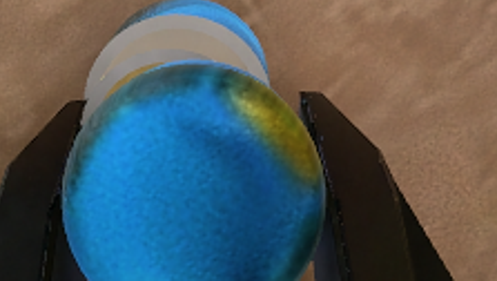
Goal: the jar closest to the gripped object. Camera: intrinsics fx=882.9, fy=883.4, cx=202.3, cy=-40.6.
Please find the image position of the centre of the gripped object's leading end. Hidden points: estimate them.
(195, 175)
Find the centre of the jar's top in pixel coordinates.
(170, 138)
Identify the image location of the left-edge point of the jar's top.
(80, 120)
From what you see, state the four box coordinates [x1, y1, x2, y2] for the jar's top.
[80, 49, 260, 224]
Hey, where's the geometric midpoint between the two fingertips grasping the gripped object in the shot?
(194, 104)
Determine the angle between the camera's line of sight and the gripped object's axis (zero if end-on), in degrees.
10
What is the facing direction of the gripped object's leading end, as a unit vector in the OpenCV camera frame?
[0.01, 0.07, 1.00]
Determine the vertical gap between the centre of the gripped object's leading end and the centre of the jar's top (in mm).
4
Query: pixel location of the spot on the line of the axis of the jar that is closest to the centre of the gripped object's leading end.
(168, 146)
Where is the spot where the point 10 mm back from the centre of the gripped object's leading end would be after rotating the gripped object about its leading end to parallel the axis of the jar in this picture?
(192, 200)
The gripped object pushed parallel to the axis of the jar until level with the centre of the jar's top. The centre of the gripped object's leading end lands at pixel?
(196, 165)
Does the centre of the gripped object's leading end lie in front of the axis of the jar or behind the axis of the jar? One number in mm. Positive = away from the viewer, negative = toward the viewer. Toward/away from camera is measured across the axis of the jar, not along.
3
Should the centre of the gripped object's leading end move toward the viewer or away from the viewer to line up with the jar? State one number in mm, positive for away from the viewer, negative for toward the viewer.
-3
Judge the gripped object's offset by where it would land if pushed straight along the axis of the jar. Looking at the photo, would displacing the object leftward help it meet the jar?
Yes
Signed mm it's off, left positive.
-5 mm
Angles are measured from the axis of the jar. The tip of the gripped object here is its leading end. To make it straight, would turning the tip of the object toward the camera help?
Yes
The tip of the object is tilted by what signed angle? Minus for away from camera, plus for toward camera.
-10°
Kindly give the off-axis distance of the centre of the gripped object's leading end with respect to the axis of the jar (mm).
6
